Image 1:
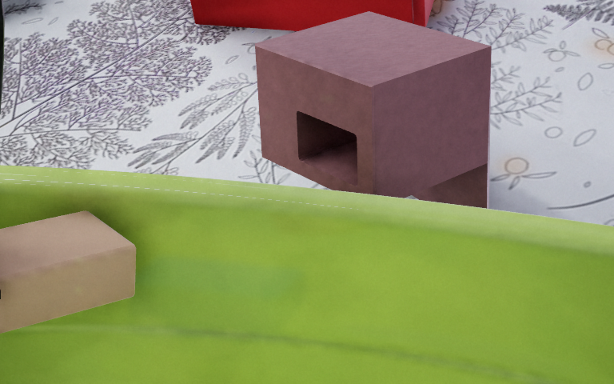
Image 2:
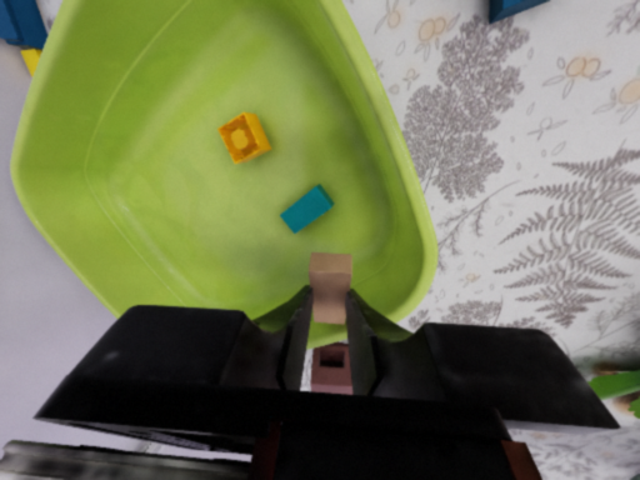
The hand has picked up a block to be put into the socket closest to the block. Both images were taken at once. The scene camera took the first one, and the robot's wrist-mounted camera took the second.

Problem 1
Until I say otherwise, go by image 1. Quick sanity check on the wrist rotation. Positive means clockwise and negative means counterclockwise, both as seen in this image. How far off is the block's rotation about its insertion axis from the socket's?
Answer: 2.2°
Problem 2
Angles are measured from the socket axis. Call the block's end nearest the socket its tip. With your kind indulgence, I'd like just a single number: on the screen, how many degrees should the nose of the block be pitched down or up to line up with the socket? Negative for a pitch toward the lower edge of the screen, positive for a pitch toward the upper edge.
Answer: +6.5°
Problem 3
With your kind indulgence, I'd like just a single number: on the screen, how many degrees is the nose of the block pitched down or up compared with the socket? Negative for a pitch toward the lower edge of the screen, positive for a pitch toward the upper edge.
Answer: -6.5°
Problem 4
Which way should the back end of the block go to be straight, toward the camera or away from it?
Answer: Away from the camera, by 3.7°.
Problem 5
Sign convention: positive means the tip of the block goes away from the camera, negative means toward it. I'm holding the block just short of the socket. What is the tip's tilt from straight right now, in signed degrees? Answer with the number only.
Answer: 3.7
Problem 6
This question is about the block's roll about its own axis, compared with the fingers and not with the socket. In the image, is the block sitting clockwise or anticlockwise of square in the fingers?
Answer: clockwise
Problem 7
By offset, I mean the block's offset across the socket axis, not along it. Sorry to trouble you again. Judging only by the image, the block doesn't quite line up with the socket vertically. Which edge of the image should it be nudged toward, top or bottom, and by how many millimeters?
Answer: Top, 6.1 mm
